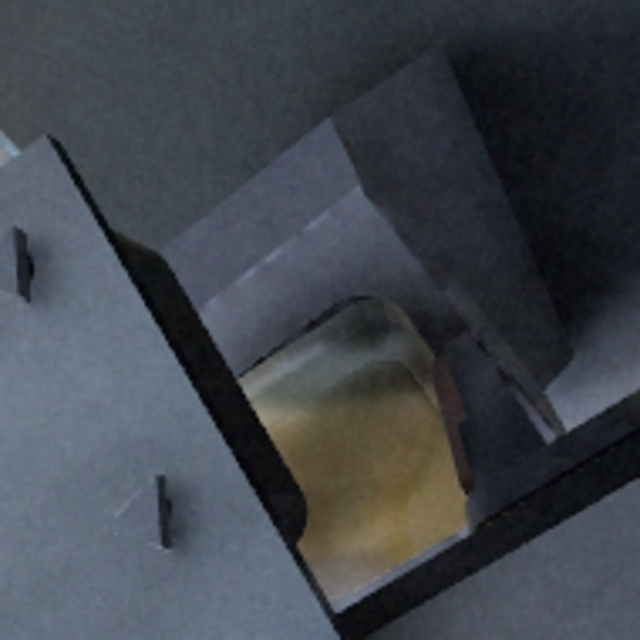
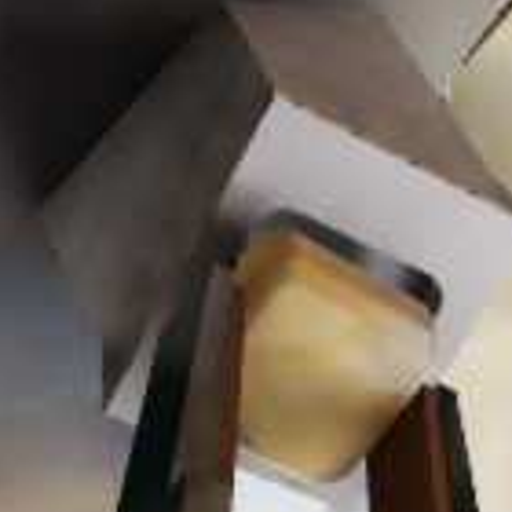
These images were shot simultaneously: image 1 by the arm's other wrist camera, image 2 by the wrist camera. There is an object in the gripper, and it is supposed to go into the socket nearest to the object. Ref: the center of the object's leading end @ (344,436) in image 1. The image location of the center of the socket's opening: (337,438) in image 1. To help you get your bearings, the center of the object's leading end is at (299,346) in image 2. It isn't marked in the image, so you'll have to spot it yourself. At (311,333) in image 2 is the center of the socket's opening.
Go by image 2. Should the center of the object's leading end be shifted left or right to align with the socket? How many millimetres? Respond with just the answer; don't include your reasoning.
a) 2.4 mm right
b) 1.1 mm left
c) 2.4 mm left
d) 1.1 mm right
a
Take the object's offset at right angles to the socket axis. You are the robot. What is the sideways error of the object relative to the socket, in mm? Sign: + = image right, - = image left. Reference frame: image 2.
-2.4 mm
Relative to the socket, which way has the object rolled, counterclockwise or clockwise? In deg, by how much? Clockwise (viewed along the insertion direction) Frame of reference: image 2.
clockwise, 4°
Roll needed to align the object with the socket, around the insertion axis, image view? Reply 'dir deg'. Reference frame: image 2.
ccw 4
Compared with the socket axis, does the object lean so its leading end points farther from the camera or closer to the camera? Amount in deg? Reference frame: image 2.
closer, 2°
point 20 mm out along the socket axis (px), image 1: (360,518)
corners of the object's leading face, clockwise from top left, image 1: (177,415), (382,279), (505,456), (311,574)
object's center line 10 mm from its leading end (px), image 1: (354,472)
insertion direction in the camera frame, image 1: [-0.09, -0.54, 0.83]
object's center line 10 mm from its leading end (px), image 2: (307,377)
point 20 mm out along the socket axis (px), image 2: (331,391)
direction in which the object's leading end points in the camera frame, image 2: [-0.06, -0.50, 0.87]
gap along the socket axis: 3.4 mm
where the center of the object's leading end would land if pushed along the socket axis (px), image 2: (296,337)
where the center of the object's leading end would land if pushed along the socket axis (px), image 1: (340,423)
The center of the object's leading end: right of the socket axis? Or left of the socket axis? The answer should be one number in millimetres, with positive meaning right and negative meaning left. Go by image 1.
1.1
